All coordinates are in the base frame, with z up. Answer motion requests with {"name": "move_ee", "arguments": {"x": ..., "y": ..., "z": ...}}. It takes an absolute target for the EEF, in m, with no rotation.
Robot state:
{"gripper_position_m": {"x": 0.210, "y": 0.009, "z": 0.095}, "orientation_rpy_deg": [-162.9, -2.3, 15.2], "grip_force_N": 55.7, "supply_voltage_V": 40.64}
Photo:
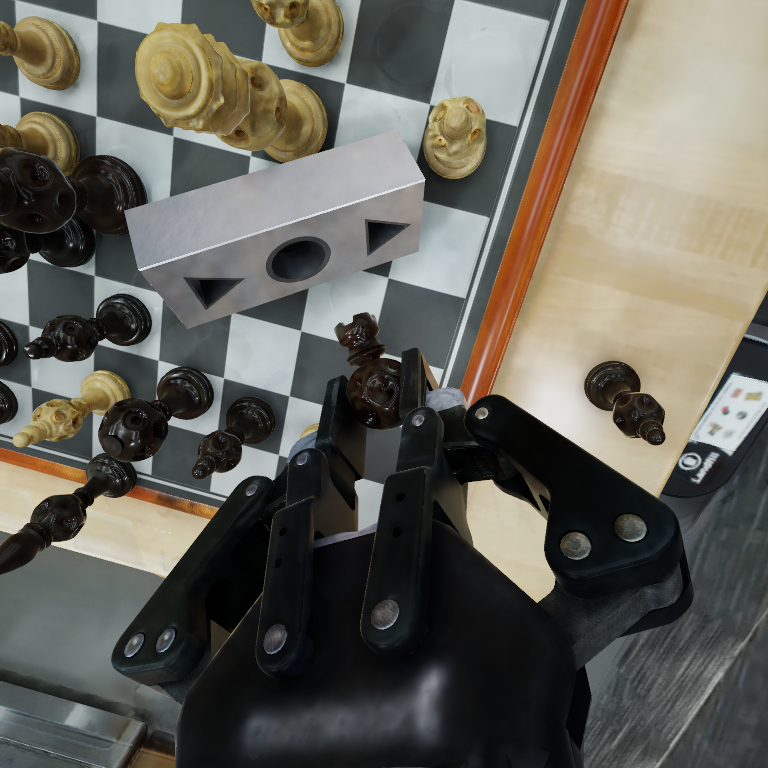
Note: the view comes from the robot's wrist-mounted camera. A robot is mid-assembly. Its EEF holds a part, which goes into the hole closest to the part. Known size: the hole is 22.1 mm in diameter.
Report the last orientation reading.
[-162.9, -2.3, 15.2]
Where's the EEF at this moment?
{"x": 0.210, "y": 0.009, "z": 0.095}
